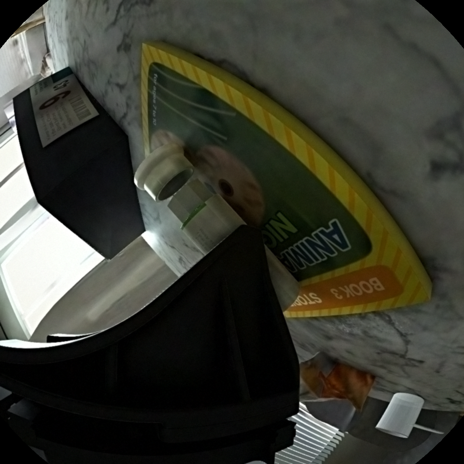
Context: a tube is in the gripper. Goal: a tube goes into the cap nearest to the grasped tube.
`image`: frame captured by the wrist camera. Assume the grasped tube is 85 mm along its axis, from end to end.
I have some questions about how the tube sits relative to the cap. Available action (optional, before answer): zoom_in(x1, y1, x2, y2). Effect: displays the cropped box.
zoom_in(160, 140, 260, 240)
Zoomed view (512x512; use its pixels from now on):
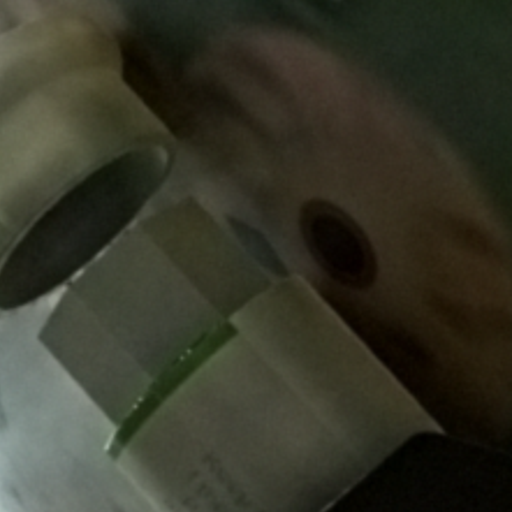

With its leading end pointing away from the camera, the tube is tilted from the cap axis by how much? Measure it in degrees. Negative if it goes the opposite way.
1

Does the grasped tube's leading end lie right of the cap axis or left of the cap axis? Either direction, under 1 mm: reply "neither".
neither
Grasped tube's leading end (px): (120, 272)
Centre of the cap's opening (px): (80, 229)
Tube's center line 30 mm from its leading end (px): (303, 473)
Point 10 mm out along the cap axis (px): (139, 294)
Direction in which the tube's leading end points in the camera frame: [-0.67, -0.74, -0.05]
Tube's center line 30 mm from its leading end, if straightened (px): (304, 472)
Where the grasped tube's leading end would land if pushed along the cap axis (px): (83, 232)
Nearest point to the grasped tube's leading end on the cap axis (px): (117, 270)
